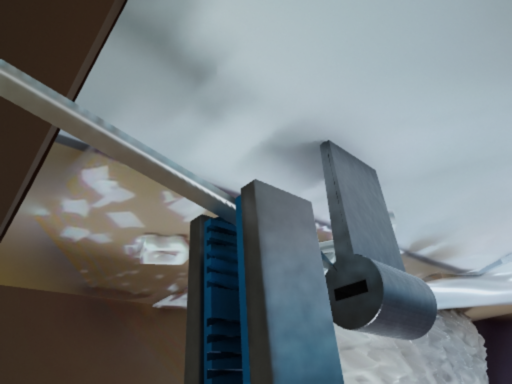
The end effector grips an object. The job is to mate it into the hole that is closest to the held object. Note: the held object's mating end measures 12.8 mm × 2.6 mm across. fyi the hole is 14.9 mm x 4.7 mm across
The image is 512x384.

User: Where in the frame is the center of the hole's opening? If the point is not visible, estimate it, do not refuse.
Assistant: (350, 290)
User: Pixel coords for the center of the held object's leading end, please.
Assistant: (337, 272)
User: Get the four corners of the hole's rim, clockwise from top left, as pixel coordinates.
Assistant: (333, 289), (365, 279), (368, 291), (335, 301)
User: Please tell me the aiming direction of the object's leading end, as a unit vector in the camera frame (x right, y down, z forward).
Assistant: [0.75, 0.47, 0.47]
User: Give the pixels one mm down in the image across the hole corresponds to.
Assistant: 2.6
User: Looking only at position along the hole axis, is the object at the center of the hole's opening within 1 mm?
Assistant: no
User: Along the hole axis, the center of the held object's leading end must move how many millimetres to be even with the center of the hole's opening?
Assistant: 18 mm
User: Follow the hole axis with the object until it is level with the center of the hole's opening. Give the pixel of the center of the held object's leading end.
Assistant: (366, 281)
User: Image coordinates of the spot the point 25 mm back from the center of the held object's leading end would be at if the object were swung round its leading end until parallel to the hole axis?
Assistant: (288, 256)
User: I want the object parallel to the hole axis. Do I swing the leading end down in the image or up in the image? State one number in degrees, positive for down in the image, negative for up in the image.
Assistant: -9
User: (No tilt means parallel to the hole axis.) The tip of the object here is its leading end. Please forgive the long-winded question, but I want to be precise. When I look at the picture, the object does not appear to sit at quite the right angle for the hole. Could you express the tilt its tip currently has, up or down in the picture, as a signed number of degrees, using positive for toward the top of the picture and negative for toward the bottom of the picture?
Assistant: -9°
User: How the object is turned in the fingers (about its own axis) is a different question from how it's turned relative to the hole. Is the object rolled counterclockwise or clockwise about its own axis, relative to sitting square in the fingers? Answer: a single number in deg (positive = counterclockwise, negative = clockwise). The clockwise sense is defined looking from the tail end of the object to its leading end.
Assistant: -18
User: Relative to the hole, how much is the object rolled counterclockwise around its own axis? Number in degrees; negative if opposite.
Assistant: -19
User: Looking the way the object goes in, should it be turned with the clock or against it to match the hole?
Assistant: Against it
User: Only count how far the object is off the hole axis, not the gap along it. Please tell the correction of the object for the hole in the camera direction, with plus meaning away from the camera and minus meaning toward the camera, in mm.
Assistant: +6 mm
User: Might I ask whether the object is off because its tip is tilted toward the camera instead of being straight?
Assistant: Yes
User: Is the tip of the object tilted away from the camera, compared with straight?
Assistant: No
